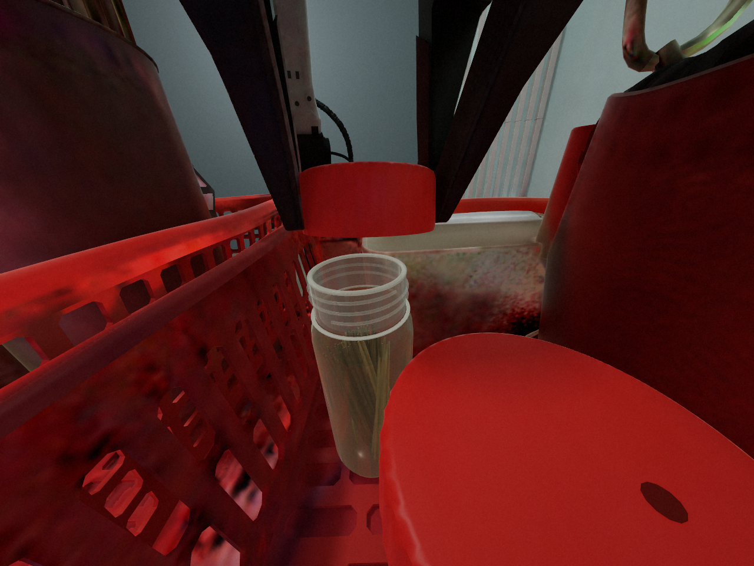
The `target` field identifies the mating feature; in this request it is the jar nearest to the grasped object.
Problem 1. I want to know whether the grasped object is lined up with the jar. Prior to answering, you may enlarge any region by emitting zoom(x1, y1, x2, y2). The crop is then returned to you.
zoom(260, 80, 510, 330)
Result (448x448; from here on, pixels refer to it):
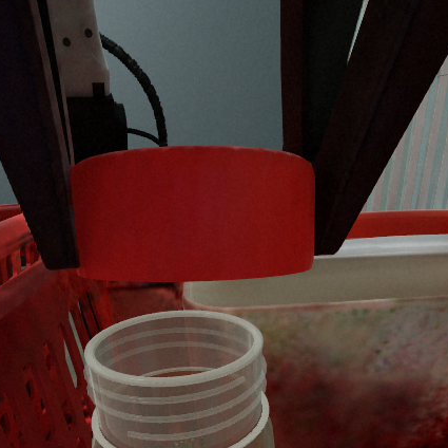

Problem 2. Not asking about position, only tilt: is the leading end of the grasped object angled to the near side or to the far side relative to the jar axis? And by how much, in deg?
near side, 8°

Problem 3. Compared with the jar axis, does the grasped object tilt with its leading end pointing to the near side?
yes

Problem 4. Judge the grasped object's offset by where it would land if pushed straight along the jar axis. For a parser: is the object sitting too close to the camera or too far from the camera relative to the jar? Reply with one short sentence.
It is too far from the camera.

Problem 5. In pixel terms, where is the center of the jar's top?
(174, 337)

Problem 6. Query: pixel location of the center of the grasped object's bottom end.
(195, 267)

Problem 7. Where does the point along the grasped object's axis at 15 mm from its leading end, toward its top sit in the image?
(192, 180)

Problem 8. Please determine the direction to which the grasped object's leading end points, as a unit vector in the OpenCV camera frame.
[0.02, 0.95, 0.32]

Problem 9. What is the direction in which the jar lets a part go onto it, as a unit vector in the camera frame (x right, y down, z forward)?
[0.05, 0.89, 0.44]

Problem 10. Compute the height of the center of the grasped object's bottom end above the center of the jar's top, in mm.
12.7 mm

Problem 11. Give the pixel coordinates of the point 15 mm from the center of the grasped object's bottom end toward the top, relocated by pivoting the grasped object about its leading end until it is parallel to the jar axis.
(189, 179)

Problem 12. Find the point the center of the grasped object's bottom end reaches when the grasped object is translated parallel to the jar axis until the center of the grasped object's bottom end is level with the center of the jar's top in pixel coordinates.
(199, 330)
